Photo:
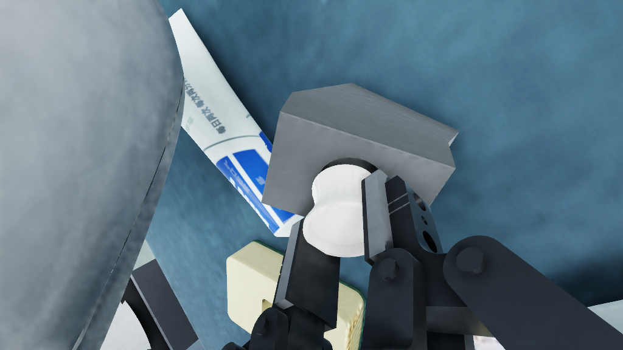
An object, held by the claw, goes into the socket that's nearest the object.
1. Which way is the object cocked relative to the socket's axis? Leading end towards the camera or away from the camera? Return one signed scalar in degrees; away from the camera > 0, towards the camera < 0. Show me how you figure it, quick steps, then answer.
If it were straight, the object would be seen about 39° from end-on
It's seen about 44° from end-on
Its rear end leans 44 - 39 = 5° away from the camera, so its leading end points towards the camera
Final answer: -5
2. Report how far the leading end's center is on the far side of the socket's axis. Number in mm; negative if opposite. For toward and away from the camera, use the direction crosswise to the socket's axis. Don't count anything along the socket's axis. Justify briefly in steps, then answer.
Leading end at [344, 189], socket at [350, 186]
Gap along the axis ≈ 3.4 mm
Pushed straight in, it lands at [345, 184]
Its miss has a component of 1.2 px towards the camera
Scale that way ≈ 1.89 px/mm
Offset = 1.2 / 1.89 = 0.6 mm
Final answer: -0.6
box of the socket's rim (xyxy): [317, 157, 386, 212]
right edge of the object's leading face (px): [377, 191]
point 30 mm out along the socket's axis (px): [342, 240]
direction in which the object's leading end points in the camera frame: [0.06, -0.66, 0.75]
